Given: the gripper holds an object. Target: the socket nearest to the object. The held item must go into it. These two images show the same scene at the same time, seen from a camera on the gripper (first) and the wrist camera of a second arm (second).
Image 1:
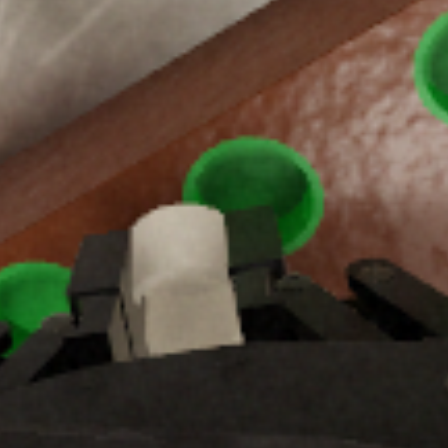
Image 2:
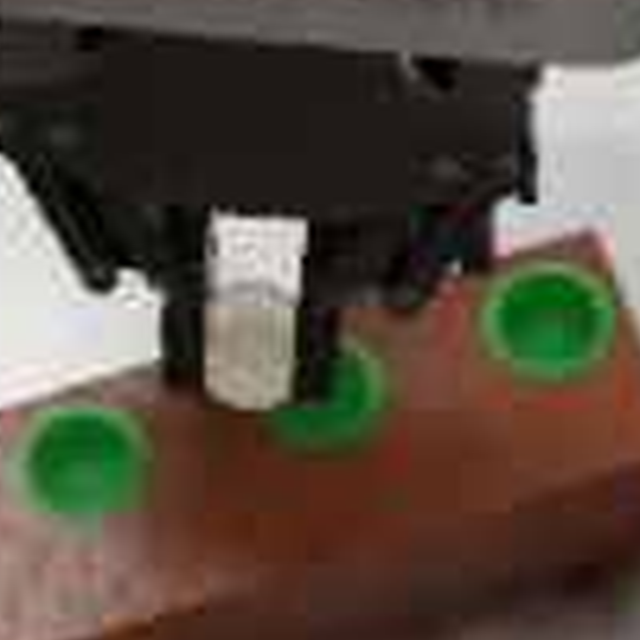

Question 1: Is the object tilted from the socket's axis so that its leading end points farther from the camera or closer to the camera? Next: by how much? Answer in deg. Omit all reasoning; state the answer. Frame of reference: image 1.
8.5 degrees closer
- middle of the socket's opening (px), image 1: [252, 200]
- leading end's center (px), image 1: [184, 248]
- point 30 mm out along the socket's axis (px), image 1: [258, 318]
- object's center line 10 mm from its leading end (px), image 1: [188, 296]
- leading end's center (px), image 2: [252, 358]
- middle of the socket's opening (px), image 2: [317, 389]
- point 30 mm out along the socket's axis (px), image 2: [311, 304]
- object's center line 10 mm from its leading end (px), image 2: [251, 339]
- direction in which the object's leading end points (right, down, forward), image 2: [-0.06, 0.42, 0.91]
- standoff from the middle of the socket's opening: 10 mm
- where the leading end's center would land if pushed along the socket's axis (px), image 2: [255, 387]
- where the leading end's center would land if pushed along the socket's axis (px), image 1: [186, 211]
